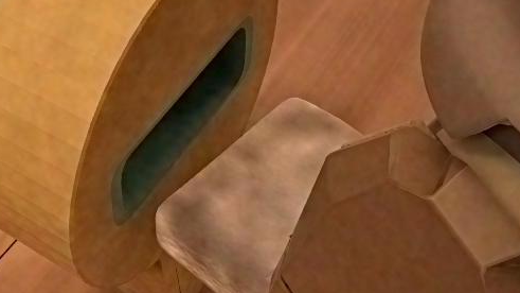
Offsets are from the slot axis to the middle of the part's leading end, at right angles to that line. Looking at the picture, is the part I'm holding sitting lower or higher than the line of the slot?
lower
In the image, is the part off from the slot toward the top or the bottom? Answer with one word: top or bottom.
bottom
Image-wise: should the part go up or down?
Up
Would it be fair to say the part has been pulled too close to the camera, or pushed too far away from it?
pushed
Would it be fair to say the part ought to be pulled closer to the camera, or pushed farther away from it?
pulled
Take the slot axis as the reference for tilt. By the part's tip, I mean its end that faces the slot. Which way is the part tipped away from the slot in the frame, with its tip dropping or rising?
rising
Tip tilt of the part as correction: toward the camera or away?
As correction, the tip should be tilted 6° toward the camera.
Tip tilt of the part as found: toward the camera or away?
As found, the tip is tilted 6° away from the camera.
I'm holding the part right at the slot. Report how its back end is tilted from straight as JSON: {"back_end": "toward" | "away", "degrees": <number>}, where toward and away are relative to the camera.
{"back_end": "toward", "degrees": 6}
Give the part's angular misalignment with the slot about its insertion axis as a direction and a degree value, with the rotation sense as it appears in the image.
anticlockwise 2 deg
